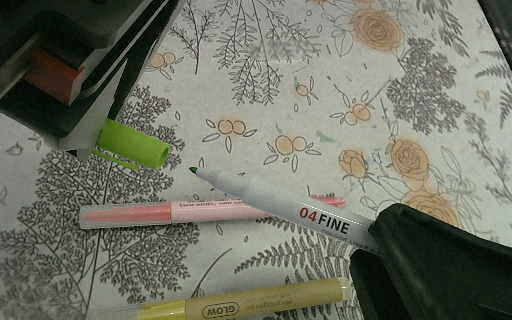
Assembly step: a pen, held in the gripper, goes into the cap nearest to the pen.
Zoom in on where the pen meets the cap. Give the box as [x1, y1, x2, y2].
[140, 80, 280, 220]
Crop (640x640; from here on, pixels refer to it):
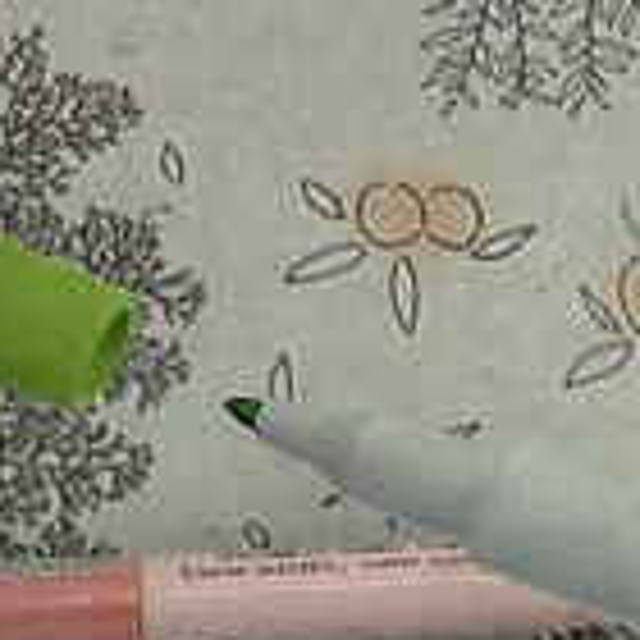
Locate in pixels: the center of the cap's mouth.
[104, 354]
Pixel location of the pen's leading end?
[225, 403]
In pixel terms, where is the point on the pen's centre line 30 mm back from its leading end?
[570, 532]
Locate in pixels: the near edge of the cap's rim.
[93, 349]
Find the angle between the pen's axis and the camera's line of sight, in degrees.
68°
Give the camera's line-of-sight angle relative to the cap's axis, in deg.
77°
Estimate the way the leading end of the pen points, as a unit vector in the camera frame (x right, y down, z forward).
[-0.92, -0.33, 0.20]
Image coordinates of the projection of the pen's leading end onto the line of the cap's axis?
[229, 407]
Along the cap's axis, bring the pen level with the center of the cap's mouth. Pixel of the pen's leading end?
[96, 348]
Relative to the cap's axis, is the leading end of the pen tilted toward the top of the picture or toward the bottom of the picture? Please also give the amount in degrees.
Down, 2°
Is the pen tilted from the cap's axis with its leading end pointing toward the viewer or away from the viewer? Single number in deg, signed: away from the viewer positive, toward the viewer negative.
+13
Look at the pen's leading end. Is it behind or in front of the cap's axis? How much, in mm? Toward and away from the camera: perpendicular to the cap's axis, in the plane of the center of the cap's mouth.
In front, 3.4 mm
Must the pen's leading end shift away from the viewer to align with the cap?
Yes
